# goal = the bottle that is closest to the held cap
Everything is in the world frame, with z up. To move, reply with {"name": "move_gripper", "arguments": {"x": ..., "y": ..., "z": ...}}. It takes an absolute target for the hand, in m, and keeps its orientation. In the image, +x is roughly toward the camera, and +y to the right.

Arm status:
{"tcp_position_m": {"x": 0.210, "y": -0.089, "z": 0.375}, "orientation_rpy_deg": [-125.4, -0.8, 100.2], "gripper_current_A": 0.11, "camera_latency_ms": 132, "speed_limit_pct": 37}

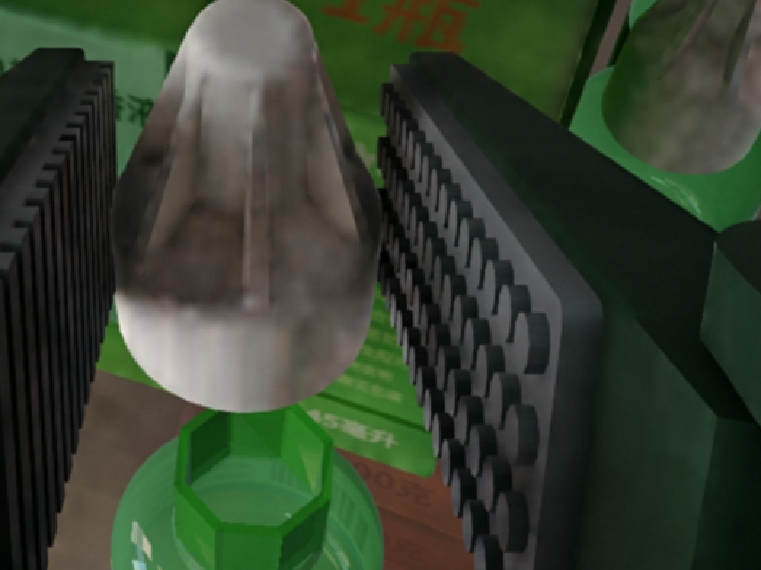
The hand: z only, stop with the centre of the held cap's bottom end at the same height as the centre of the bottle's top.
{"name": "move_gripper", "arguments": {"x": 0.210, "y": -0.089, "z": 0.342}}
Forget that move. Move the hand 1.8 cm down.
{"name": "move_gripper", "arguments": {"x": 0.210, "y": -0.089, "z": 0.357}}
